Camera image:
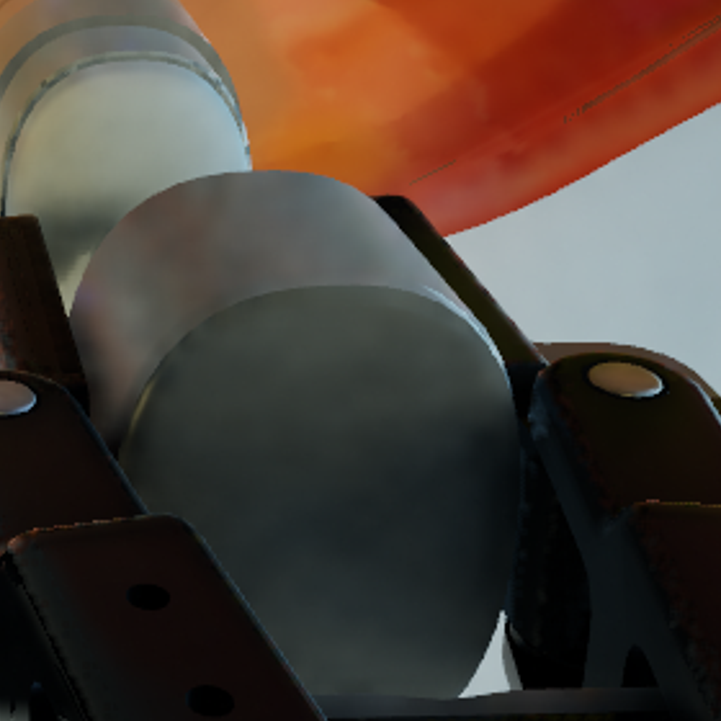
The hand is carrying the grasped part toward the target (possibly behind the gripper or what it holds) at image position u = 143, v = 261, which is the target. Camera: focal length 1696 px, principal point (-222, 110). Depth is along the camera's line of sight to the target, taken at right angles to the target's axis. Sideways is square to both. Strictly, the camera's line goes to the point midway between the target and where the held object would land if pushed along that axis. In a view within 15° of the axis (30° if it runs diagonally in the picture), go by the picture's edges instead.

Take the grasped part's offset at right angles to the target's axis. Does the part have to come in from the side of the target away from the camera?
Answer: No

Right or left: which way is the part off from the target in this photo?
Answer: It's off to the right.

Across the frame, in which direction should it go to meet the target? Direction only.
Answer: left
